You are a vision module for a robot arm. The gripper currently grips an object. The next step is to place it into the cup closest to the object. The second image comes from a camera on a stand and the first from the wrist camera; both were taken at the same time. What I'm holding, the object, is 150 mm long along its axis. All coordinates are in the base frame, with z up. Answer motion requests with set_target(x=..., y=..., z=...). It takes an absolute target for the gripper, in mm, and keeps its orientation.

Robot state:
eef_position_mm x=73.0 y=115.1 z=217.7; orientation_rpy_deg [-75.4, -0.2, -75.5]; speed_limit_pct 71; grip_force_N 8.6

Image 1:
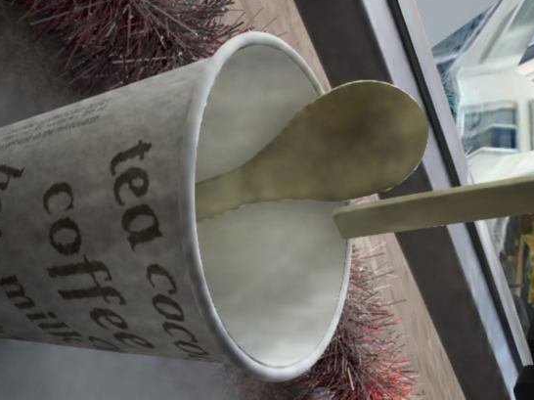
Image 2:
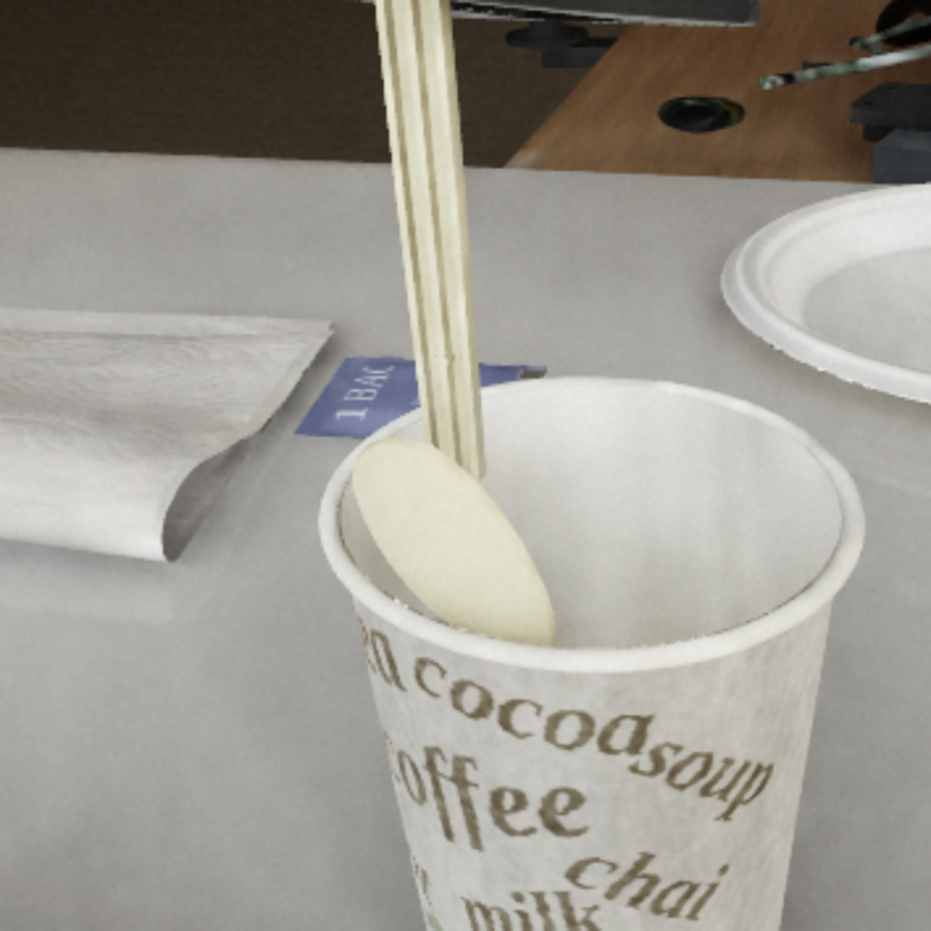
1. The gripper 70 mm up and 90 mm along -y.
set_target(x=73.0, y=25.1, z=287.7)

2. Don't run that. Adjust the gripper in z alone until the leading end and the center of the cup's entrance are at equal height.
set_target(x=73.0, y=115.1, z=212.2)
